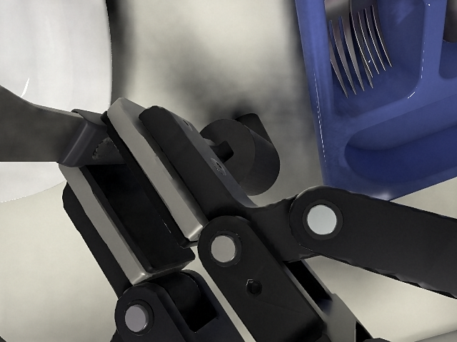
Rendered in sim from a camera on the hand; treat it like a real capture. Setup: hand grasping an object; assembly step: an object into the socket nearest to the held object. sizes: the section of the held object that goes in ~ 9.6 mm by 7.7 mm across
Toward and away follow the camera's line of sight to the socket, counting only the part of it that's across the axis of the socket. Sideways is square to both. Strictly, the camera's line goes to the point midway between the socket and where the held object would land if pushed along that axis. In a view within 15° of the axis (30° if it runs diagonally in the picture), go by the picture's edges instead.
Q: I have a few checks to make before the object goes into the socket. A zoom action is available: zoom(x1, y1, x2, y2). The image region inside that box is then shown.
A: zoom(150, 100, 250, 200)
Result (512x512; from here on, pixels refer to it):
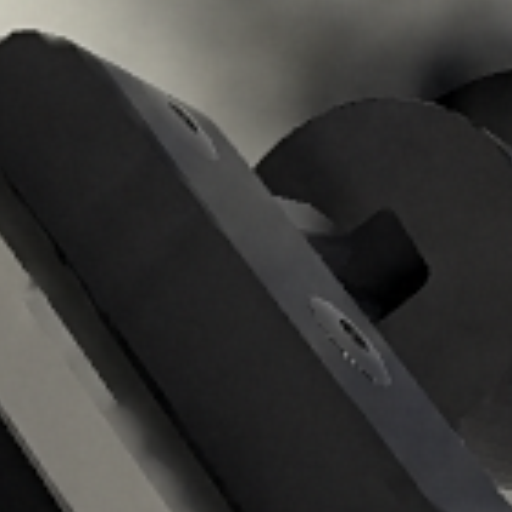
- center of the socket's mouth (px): (367, 274)
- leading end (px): (309, 255)
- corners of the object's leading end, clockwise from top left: (304, 200), (362, 243), (314, 311), (257, 268)
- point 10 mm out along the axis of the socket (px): (326, 257)
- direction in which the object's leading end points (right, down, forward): [0.22, -0.03, 0.98]
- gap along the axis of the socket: 10 mm
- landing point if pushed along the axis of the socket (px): (353, 274)
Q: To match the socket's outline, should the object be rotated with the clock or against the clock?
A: with
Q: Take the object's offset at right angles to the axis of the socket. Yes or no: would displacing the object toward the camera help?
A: Yes
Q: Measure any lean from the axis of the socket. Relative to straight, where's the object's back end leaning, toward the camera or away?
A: It's leaning toward the camera.
